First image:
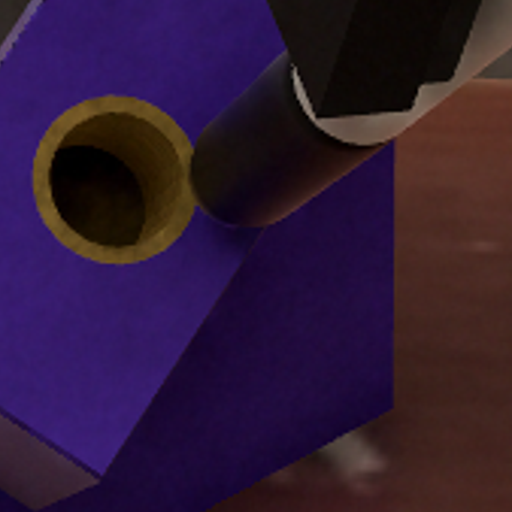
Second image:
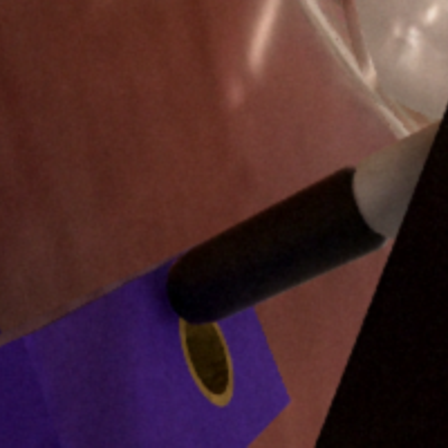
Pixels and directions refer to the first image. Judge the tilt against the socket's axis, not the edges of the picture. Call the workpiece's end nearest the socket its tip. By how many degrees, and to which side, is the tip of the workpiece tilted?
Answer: 7° to the left

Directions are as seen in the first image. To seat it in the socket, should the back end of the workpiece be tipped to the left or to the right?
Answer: left

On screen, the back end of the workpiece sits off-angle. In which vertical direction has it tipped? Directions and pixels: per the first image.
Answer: Up

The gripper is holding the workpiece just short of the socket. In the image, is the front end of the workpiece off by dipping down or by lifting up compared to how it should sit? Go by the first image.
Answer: down

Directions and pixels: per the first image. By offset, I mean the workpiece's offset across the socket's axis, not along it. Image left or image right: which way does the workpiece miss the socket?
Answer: Image right

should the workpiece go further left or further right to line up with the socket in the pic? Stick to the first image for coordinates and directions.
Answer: further left

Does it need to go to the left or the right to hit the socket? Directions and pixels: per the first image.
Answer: left
